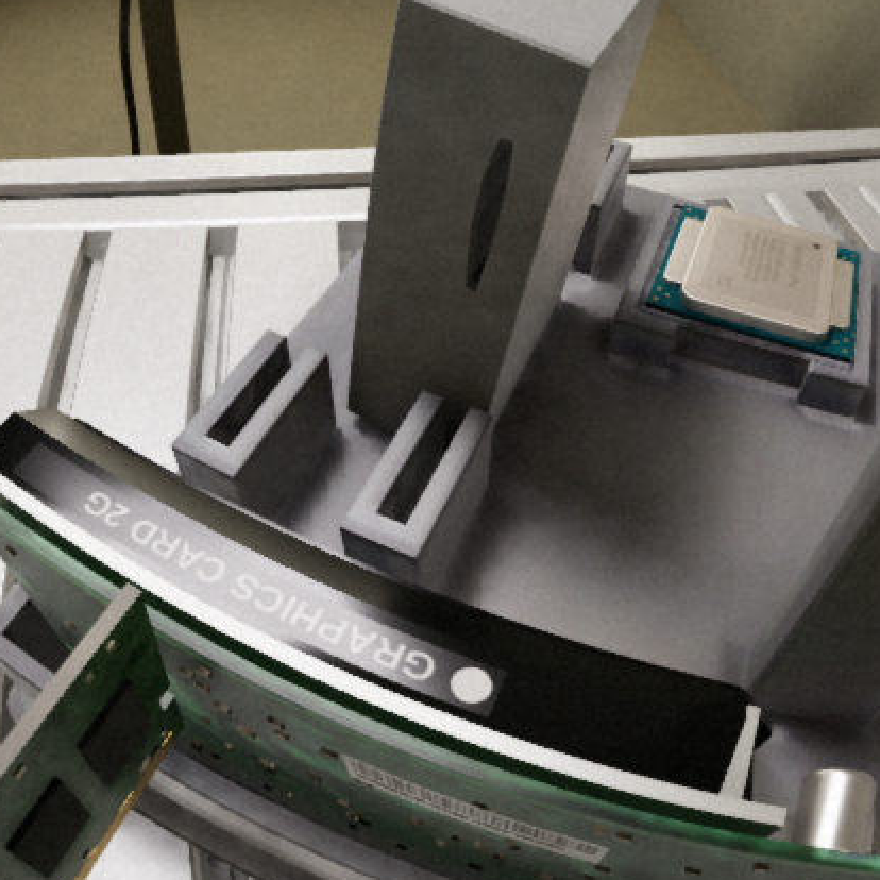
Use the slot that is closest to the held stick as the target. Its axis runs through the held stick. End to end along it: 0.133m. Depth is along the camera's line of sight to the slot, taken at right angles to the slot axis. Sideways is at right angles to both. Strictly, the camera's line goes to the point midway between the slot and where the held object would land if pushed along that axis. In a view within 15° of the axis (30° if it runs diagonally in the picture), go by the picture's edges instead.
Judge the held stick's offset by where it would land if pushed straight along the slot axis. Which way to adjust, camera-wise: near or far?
Far.

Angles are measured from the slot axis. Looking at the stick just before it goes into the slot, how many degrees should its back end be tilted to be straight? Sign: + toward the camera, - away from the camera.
-5°

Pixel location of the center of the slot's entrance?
(485, 219)

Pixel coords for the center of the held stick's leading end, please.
(159, 666)

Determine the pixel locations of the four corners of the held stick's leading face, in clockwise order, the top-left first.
(127, 582), (141, 591), (185, 725), (173, 719)

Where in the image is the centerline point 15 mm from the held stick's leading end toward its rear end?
(73, 788)

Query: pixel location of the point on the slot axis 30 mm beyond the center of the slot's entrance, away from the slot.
(402, 339)

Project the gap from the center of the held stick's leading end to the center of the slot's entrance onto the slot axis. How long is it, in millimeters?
86.2 mm

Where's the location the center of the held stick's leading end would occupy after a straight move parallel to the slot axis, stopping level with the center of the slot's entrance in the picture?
(497, 182)

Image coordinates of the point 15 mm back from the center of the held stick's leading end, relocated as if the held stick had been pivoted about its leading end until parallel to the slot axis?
(76, 791)
